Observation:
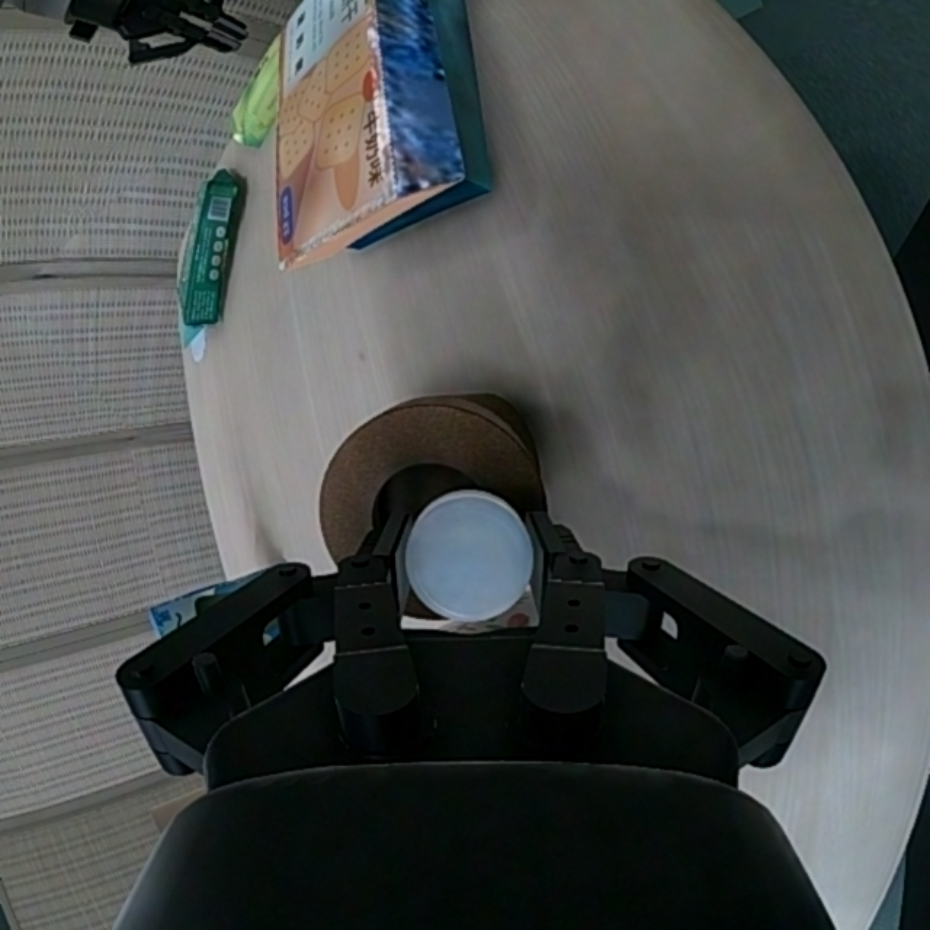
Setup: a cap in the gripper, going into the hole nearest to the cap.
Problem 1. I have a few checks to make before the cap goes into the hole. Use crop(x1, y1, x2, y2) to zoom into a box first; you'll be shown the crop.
crop(300, 310, 680, 690)
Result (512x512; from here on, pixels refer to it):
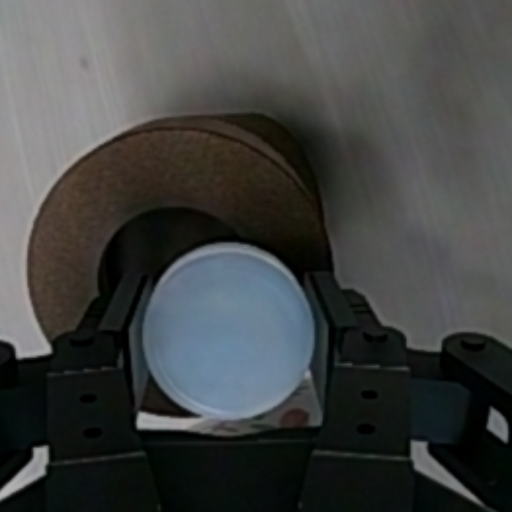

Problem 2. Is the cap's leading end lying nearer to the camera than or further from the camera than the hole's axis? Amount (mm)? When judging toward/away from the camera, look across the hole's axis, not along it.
4.6 mm further

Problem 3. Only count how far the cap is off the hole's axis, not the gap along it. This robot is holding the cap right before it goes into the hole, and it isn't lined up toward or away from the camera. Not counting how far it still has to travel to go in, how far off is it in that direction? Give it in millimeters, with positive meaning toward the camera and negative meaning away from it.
-4.6 mm

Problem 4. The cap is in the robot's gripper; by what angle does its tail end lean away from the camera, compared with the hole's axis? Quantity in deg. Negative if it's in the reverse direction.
-11.7

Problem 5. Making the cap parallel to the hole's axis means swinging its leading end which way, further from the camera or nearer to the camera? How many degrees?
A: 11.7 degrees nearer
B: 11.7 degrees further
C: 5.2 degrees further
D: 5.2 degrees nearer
A
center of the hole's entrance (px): (176,285)
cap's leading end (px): (228,322)
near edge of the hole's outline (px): (186,207)
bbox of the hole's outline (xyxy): [97, 206, 257, 357]
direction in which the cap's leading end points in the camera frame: [0.00, -0.03, 1.00]
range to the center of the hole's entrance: 16.4 cm
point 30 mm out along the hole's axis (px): (164,332)
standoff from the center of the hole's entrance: 8.9 mm
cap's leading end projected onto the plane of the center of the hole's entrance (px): (228,308)
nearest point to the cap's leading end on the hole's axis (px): (173,297)
